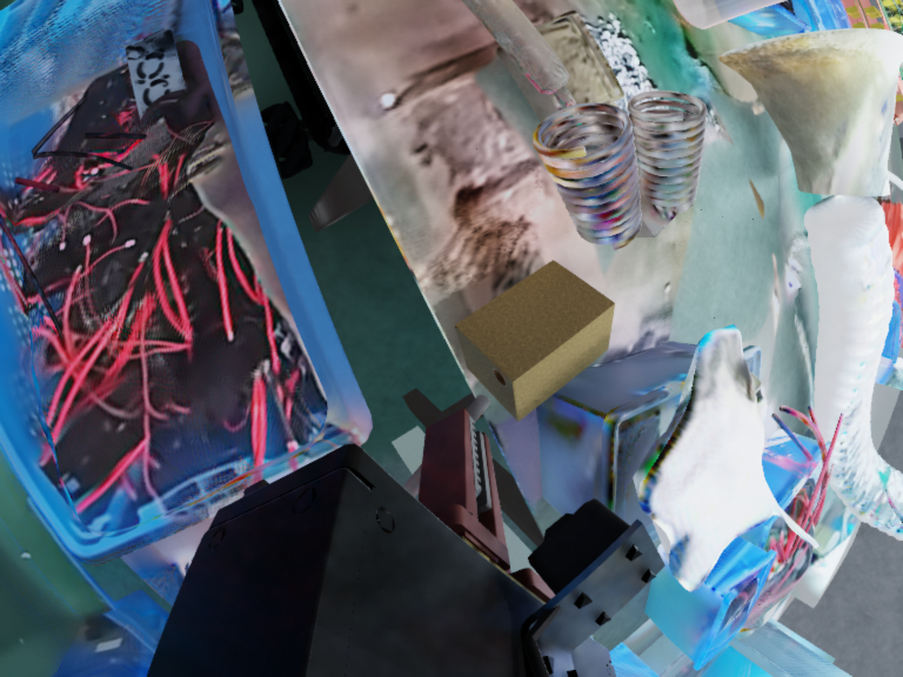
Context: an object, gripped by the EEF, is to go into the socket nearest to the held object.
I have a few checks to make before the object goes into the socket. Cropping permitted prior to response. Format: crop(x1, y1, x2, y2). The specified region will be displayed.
crop(410, 330, 530, 450)
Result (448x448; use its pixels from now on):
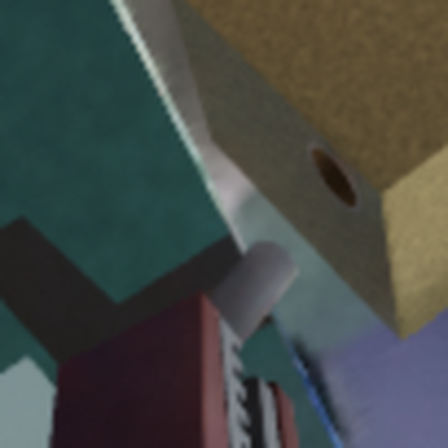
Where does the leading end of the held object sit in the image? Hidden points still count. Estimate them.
(281, 250)
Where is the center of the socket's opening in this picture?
(334, 178)
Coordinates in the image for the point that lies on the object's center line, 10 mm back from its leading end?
(230, 315)
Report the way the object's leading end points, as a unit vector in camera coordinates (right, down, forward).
[0.61, -0.69, 0.38]
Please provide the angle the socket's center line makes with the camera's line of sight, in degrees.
74.1
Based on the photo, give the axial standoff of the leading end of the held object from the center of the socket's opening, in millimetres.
9
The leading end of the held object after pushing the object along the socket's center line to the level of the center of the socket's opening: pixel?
(344, 205)
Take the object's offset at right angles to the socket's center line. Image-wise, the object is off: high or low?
Low
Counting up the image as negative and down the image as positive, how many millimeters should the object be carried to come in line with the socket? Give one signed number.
-3 mm
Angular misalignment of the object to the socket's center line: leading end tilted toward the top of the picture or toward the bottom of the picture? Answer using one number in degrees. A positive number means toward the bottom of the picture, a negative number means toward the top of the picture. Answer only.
-14.8
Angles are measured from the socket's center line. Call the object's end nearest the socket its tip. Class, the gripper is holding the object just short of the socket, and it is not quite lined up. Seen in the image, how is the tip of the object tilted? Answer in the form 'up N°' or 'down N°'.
up 14.8°
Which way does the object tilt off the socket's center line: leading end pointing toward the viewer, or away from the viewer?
away
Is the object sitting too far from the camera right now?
Yes
